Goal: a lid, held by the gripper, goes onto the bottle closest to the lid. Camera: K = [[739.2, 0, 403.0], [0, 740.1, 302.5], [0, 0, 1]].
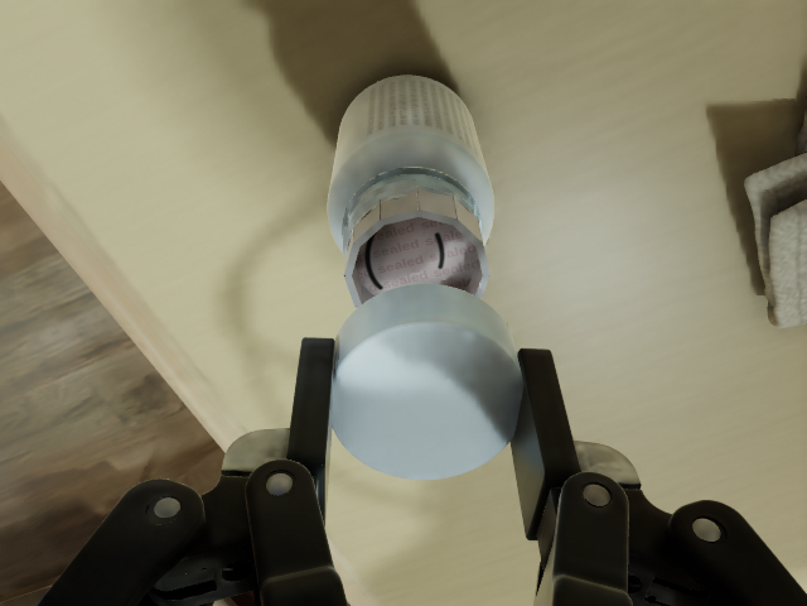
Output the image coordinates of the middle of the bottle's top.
(417, 276)

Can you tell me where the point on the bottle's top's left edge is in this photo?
(344, 280)

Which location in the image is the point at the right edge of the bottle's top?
(490, 271)

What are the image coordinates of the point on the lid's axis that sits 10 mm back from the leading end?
(425, 389)

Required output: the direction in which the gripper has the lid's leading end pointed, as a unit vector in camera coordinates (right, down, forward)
[-0.02, -0.50, 0.86]

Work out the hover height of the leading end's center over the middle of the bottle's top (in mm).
26

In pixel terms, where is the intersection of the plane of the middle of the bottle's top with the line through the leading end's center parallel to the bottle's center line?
(419, 304)

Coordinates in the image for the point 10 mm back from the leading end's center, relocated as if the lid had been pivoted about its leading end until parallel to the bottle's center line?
(425, 391)

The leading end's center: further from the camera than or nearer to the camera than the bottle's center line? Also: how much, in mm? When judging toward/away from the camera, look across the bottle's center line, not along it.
9 mm further

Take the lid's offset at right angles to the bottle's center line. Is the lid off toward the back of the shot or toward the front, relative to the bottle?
Toward the back

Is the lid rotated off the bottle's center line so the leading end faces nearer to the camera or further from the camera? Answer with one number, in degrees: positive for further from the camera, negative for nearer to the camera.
3

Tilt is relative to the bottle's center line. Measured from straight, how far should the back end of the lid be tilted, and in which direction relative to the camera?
3°, away from the camera
